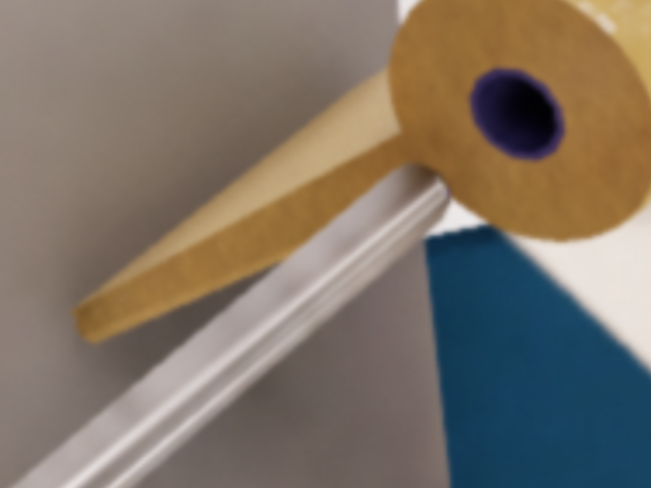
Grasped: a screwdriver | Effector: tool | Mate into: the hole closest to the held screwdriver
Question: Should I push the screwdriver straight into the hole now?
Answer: Not yet. Swing the screwdriver's back end 6 degrees away from the camera, pivoting on its leading end. Shift the screwdriver 7 mm towards the camera. Then slide it straight in.

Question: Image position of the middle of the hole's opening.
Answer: (516, 114)

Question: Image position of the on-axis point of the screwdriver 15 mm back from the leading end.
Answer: (280, 311)

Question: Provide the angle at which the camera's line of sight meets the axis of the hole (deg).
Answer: 48

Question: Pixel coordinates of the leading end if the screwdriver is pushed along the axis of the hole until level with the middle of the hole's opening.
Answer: (448, 170)
